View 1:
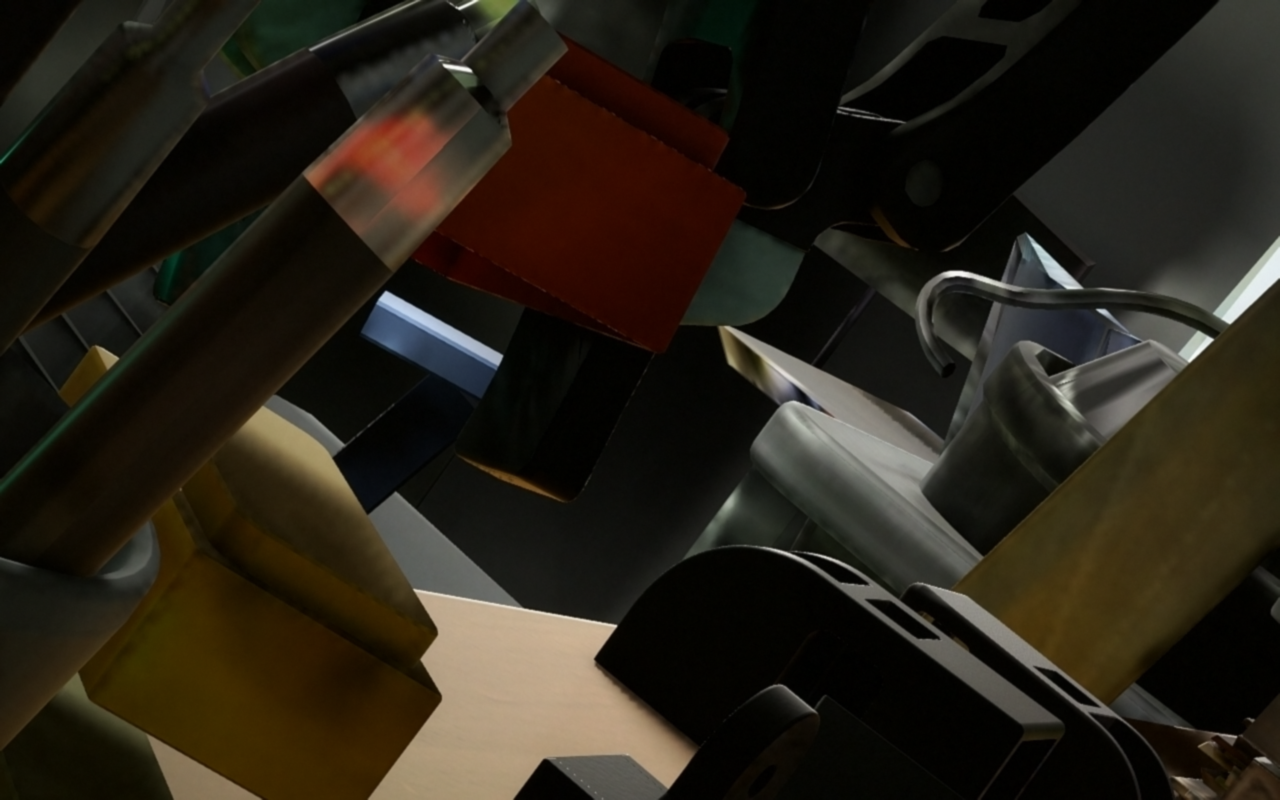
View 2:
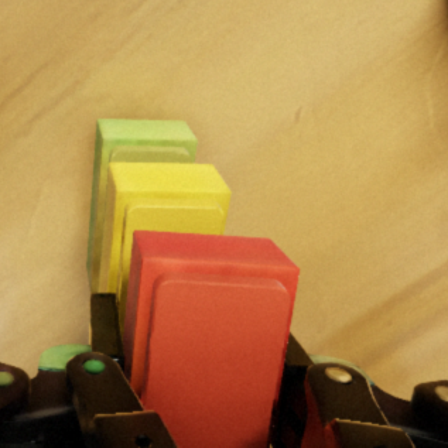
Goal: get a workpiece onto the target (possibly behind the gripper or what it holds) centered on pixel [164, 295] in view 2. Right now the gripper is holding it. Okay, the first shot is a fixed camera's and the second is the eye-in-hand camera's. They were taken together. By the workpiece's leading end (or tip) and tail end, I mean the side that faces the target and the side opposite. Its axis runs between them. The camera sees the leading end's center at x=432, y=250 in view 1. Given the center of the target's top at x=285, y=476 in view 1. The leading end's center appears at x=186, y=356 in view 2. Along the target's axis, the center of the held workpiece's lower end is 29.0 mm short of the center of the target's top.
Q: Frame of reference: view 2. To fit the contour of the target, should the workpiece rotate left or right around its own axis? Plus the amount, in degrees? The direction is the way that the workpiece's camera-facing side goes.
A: 1 degree left
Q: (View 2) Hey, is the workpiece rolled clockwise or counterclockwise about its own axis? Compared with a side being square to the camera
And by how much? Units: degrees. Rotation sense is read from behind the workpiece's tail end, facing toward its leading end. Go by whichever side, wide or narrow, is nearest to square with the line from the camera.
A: 23 degrees clockwise
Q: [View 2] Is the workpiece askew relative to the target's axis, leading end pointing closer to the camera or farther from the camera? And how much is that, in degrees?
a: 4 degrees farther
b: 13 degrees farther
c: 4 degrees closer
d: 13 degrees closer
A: b
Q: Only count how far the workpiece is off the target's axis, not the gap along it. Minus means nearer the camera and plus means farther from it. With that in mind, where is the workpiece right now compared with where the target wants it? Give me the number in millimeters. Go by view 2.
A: -3.1 mm
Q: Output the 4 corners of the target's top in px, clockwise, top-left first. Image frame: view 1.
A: x=137, y=325, x=325, y=443, x=449, y=642, x=239, y=514
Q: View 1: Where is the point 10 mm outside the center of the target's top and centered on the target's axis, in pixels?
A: x=339, y=402
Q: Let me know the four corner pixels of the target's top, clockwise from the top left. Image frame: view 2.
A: x=127, y=205, x=227, y=207, x=196, y=372, x=109, y=372
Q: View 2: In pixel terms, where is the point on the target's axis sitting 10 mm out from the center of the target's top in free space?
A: x=171, y=317
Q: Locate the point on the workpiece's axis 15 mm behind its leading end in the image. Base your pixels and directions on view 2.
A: x=198, y=391
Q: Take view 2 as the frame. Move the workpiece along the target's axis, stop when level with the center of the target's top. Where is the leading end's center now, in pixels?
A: x=164, y=286
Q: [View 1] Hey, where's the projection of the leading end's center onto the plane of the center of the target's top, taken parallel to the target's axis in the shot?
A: x=276, y=464
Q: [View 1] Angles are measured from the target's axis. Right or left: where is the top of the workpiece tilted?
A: left
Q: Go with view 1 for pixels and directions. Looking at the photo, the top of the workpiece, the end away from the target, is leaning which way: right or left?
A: left
